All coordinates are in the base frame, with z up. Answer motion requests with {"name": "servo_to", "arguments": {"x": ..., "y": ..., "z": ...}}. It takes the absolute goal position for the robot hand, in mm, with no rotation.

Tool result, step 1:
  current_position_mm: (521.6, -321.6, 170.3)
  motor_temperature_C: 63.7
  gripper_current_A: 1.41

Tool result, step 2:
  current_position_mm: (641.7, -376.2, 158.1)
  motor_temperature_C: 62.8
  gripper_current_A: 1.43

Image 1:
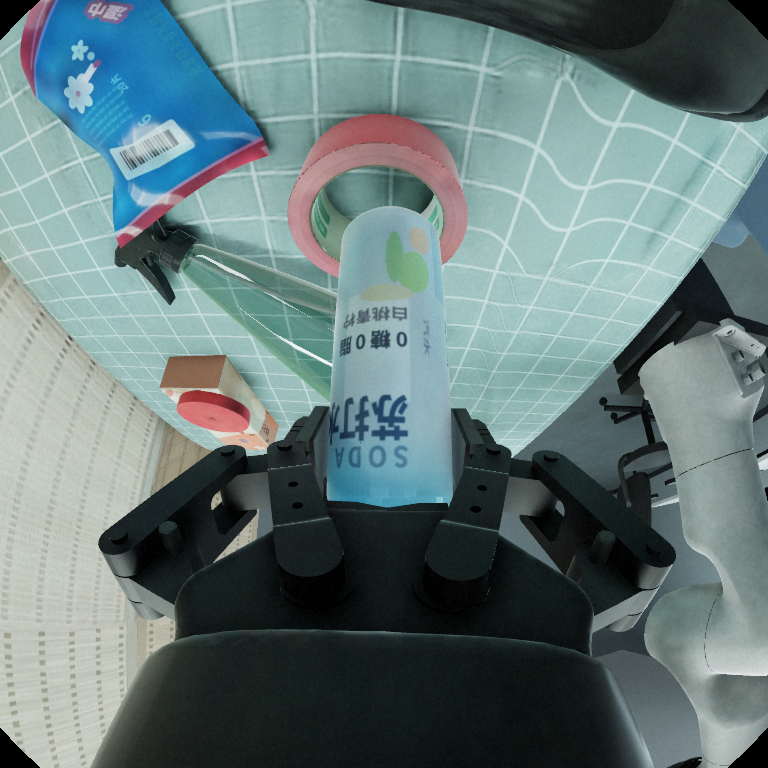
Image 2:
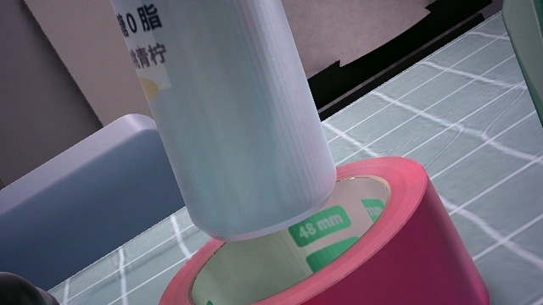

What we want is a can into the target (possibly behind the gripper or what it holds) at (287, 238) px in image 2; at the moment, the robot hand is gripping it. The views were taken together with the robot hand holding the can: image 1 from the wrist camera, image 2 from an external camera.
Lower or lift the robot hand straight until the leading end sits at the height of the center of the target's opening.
{"name": "servo_to", "arguments": {"x": 641.7, "y": -376.2, "z": 150.4}}
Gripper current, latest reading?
1.43 A
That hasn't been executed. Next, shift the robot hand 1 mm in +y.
{"name": "servo_to", "arguments": {"x": 641.7, "y": -375.2, "z": 158.1}}
